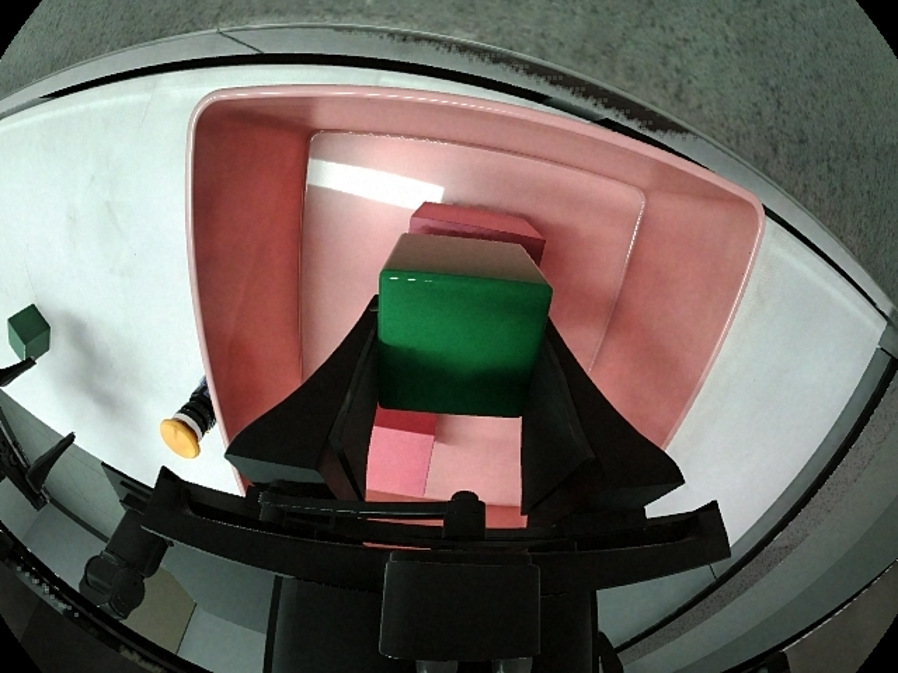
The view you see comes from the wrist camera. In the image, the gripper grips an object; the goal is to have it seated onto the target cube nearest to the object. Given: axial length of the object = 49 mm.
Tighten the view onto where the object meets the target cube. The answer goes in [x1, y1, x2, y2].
[290, 80, 580, 370]
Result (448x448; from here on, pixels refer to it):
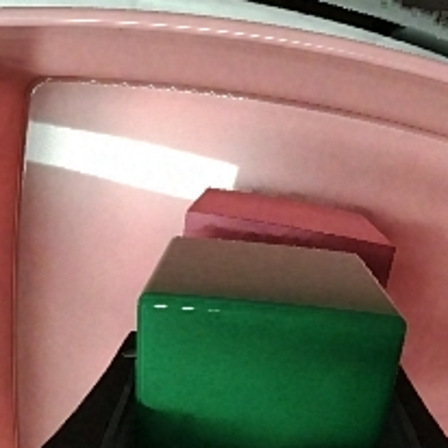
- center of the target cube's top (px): (274, 325)
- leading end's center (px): (256, 329)
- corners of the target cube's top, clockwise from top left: (184, 208), (397, 246), (349, 427), (161, 399)
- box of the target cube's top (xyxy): [161, 208, 397, 427]
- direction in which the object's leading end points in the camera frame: [0.00, -0.48, 0.88]
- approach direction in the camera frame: [0.02, -0.45, 0.89]
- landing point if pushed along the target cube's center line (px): (256, 315)
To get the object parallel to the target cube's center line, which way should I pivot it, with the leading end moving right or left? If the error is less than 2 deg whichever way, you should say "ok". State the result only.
ok
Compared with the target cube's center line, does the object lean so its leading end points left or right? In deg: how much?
left, 1 deg
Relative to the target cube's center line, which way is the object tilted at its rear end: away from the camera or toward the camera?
away
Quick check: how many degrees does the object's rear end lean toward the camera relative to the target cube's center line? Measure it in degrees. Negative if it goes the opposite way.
-2
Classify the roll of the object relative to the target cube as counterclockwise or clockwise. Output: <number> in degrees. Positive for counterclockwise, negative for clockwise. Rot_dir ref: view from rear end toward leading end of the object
4
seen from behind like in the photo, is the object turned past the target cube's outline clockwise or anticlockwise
anticlockwise
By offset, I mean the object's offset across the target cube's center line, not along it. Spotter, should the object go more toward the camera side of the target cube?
No
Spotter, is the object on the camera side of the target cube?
Yes
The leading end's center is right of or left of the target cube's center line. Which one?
left
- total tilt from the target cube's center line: 2 deg
